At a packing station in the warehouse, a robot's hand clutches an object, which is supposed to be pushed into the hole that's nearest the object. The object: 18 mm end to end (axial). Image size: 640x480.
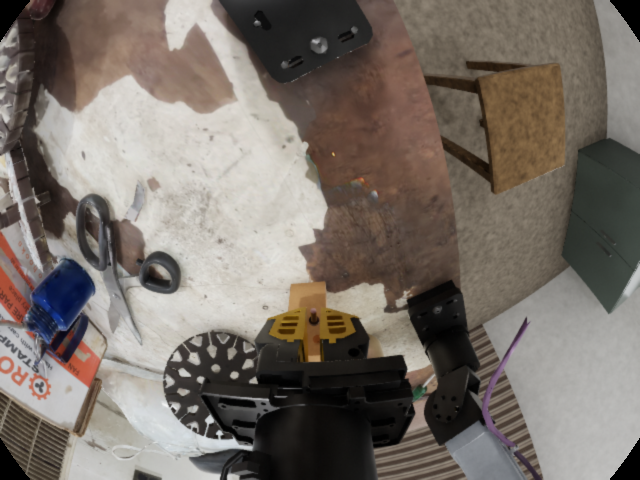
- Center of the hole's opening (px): (317, 338)
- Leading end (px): (314, 321)
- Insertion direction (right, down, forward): [0.10, 0.80, 0.59]
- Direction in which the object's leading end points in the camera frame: [0.02, 0.69, 0.72]
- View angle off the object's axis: 26°
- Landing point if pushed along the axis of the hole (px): (318, 341)
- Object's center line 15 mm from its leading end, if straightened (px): (311, 309)
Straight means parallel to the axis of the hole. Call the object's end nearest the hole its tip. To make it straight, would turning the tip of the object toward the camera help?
Yes
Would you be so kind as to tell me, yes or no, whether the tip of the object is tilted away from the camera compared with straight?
Yes
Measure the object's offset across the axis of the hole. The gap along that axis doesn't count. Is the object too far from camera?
No
